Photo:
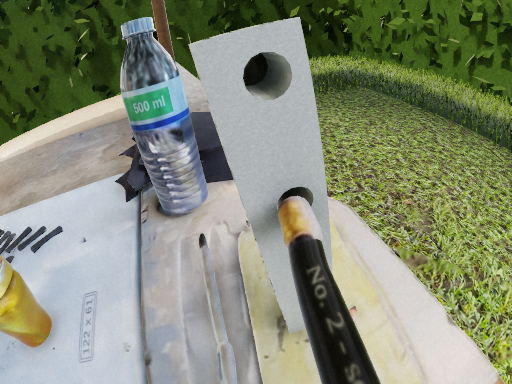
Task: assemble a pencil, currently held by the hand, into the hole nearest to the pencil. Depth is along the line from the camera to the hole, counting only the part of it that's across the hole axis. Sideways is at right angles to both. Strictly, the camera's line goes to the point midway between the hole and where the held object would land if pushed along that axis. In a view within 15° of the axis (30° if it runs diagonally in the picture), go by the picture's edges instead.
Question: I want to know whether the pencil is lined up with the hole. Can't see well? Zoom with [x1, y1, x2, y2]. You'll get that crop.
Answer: [190, 140, 380, 330]
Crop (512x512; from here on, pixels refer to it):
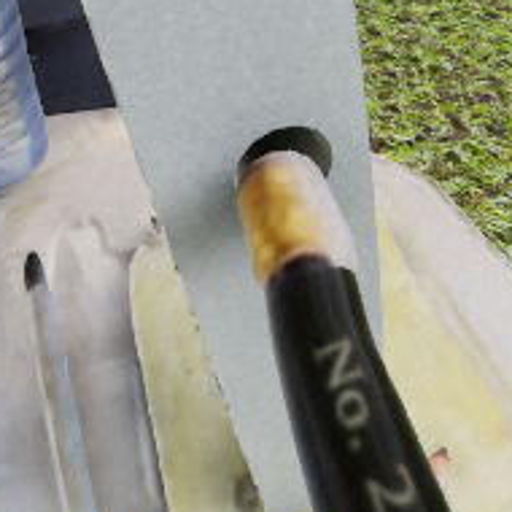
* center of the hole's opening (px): (284, 170)
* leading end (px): (278, 189)
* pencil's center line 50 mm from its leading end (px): (406, 502)
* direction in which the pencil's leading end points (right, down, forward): [-0.08, -0.42, 0.91]
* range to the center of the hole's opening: 9.5 cm
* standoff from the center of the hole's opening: 2 mm
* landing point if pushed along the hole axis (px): (272, 179)
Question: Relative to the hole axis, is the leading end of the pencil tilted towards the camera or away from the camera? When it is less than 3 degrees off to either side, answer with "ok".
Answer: away
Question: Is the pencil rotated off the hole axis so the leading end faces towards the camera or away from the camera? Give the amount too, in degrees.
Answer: away, 12 degrees
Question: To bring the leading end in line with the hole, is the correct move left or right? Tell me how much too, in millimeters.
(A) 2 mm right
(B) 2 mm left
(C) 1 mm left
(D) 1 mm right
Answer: A
